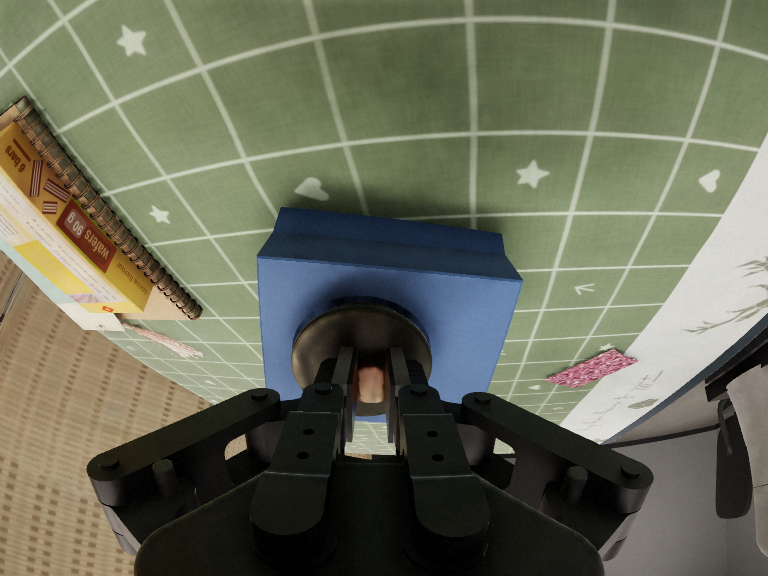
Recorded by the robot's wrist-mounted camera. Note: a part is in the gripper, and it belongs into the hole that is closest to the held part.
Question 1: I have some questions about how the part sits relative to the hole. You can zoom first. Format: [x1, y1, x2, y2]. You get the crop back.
[250, 140, 530, 420]
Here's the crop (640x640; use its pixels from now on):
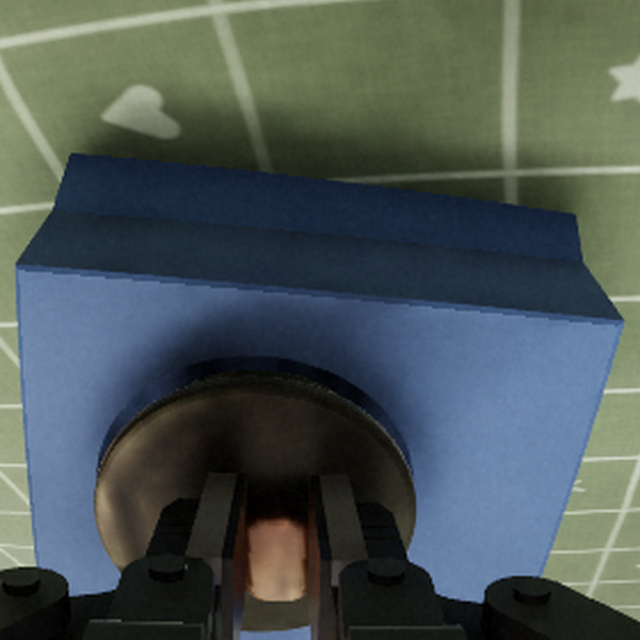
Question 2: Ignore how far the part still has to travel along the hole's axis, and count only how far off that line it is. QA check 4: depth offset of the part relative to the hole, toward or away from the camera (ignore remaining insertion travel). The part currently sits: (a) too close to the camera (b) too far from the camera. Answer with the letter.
a
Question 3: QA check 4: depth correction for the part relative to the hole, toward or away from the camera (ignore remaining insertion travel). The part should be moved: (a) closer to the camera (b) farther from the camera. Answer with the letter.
b
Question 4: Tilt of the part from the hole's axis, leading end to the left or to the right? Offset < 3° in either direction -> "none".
none
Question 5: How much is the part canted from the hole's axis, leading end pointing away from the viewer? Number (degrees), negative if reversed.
0
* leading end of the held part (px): [256, 477]
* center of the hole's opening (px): [254, 494]
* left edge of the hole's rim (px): [96, 484]
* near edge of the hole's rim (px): [262, 355]
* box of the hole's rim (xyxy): [96, 356, 414, 606]
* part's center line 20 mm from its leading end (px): [253, 545]
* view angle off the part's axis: 37°
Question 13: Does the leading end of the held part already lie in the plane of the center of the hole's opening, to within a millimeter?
yes
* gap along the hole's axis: 0.3 mm
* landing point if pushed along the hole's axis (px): [256, 476]
